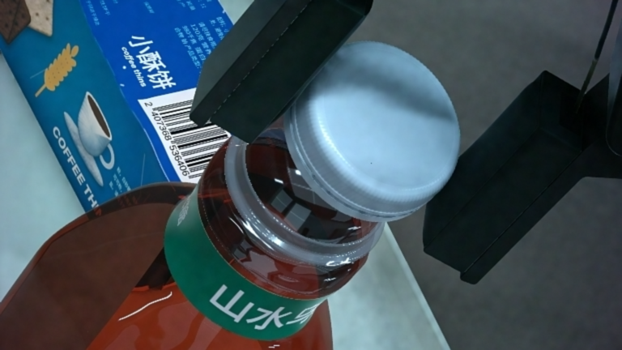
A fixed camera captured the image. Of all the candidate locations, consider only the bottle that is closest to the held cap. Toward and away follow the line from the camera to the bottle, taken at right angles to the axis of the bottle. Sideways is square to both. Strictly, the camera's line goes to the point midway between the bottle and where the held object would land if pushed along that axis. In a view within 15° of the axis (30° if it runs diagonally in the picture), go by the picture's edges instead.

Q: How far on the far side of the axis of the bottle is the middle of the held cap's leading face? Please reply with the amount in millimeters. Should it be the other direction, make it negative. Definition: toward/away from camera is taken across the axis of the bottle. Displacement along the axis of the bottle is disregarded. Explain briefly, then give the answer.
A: Leading end at (362, 138), bottle at (334, 153)
Gap along the axis ≈ 7.1 mm
Pushed straight on, it lands at (347, 155)
Its miss has a component of 6.9 px to the far side
Scale that way ≈ 3.14 px/mm
Offset = 6.9 / 3.14 = 2.2 mm
=> 2.2
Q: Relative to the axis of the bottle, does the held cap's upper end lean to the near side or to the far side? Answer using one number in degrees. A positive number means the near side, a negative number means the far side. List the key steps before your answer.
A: If it were straight, the held cap would be seen about 46° from end-on
It's seen about 39° from end-on
Its upper end leans 46 - 39 = 7° to the near side, so its leading end points to the far side
=> 7
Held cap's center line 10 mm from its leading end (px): (384, 121)
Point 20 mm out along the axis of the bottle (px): (376, 104)
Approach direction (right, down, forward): [-0.45, 0.53, 0.72]
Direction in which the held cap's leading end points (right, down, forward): [-0.48, 0.38, 0.79]
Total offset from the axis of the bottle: 3.4 mm
